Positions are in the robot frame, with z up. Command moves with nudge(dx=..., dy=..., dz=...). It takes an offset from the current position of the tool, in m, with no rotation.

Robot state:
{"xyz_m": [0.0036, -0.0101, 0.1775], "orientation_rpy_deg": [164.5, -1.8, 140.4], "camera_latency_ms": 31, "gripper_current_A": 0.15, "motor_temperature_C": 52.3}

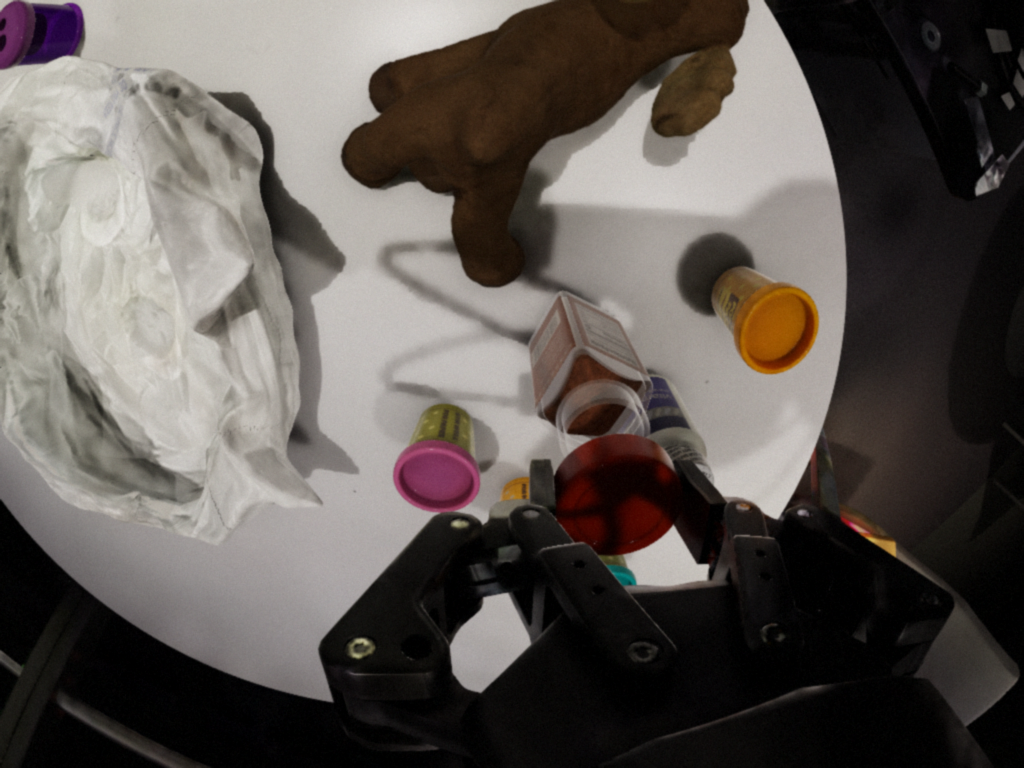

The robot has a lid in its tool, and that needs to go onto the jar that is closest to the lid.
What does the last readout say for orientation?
[164.5, -1.8, 140.4]
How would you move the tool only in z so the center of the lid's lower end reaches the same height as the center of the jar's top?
nudge(dx=0.0000, dy=0.0000, dz=-0.0319)
